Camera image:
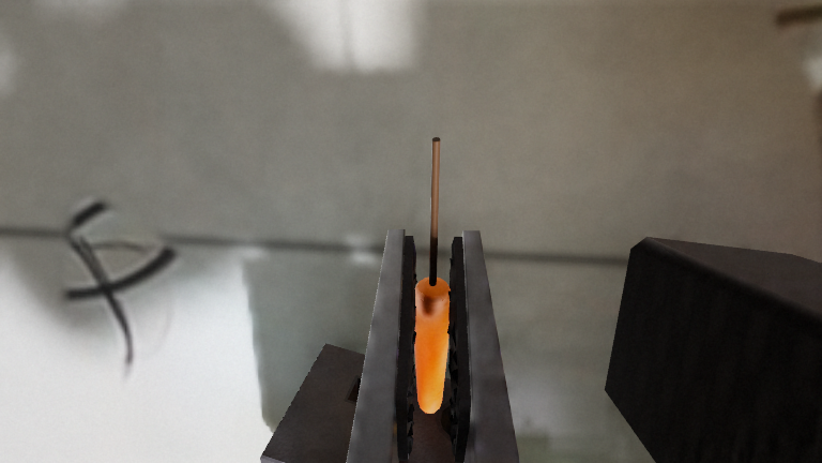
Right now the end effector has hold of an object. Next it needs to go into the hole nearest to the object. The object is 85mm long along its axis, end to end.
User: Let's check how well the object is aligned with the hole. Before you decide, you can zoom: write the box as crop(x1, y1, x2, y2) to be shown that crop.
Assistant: crop(360, 293, 530, 463)
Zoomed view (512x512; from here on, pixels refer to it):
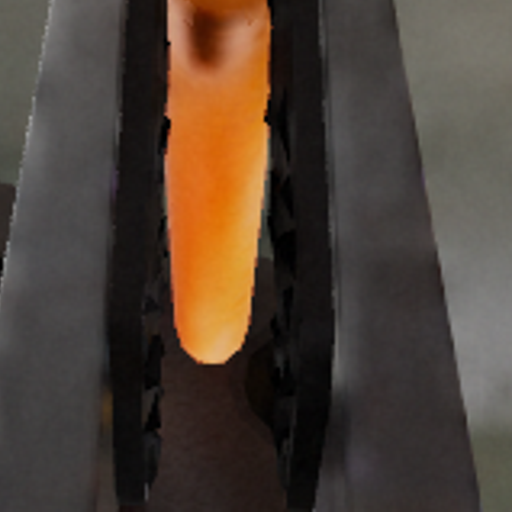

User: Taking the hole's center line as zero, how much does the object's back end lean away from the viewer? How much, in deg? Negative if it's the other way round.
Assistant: 1

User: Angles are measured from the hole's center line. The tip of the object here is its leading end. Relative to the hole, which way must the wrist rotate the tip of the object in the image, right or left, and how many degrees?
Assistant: Left, 4 degrees

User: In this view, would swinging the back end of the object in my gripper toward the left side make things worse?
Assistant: Yes

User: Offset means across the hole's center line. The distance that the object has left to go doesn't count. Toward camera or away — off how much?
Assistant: 0.9 mm away from the camera.

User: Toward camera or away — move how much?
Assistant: 0.9 mm toward the camera.

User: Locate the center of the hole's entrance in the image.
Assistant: x=305, y=386

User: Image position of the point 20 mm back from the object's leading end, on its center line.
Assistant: x=214, y=199

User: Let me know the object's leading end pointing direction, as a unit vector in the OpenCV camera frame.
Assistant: [0.00, 0.82, 0.57]

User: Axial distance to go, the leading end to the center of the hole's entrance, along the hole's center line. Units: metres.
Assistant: 0.0025 m

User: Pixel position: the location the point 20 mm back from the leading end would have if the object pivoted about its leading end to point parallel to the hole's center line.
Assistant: x=230, y=206

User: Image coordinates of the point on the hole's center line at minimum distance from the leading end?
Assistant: x=308, y=370

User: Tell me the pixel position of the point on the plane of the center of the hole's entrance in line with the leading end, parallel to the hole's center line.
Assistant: x=208, y=358

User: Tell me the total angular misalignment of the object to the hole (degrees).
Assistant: 5
